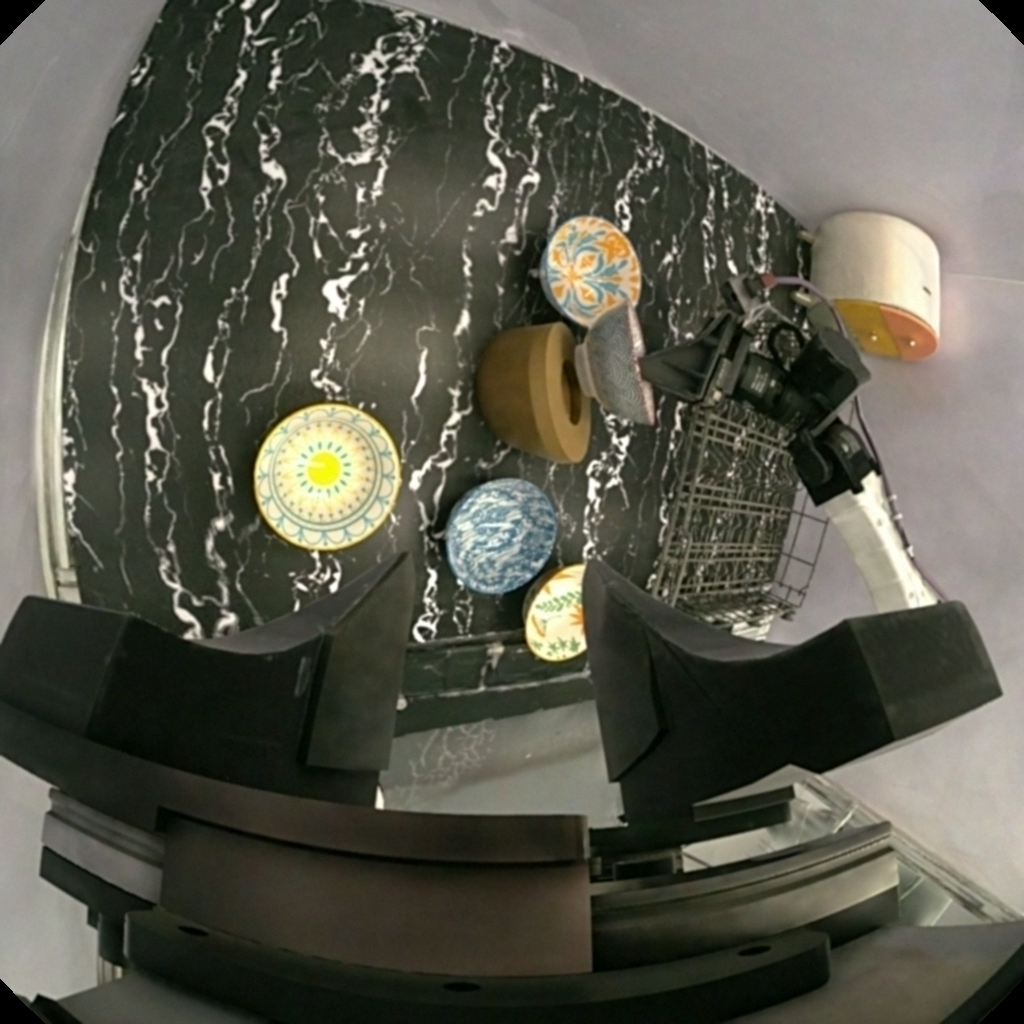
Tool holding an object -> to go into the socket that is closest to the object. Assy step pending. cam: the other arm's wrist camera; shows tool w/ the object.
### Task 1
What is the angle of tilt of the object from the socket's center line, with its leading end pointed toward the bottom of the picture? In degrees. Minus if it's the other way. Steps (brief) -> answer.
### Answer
Leading end at (582, 371)
50 mm back along its center line: (634, 362)
If it were straight, that would be at (634, 365)
The difference has a component of 3.1 px toward the top of the picture
At about 1.09 px/mm, that's 3.1 / 1.09 = 2.8 mm
Its back end leans asin(2.8 / 50) = 3° that way, so its leading end points toward the bottom of the picture
So: 3

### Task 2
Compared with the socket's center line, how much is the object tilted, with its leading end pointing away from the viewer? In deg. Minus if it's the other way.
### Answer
-3
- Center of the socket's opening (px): (571, 391)
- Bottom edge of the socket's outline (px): (576, 425)
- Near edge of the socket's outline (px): (561, 393)
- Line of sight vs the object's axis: 78 degrees
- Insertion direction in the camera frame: [-0.91, 0.03, 0.42]
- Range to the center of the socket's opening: 44.7 cm
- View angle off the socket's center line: 74 degrees
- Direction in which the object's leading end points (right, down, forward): [-0.92, 0.10, 0.38]
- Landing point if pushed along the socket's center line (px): (572, 372)
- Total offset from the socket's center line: 20.5 mm
